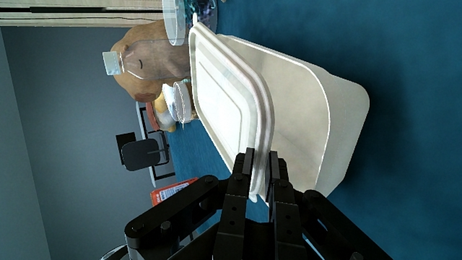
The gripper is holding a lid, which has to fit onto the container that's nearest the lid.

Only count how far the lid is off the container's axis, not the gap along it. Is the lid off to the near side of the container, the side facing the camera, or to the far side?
far

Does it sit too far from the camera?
Yes.

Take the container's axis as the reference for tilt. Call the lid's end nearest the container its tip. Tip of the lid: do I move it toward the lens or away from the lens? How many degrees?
Away from the lens, 2.0°

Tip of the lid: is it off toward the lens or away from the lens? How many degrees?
Toward the lens, 2.0°

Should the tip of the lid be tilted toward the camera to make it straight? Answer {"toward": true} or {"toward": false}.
{"toward": false}

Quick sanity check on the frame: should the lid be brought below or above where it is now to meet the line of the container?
Below

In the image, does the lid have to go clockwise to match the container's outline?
No.

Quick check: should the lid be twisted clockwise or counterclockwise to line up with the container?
counterclockwise

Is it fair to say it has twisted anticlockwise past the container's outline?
No

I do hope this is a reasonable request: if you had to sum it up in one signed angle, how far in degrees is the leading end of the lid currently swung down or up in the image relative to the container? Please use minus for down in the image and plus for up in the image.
+2.6°

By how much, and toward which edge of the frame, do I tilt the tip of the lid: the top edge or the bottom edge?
2.6° toward the bottom edge

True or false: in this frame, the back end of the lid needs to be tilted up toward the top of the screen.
True
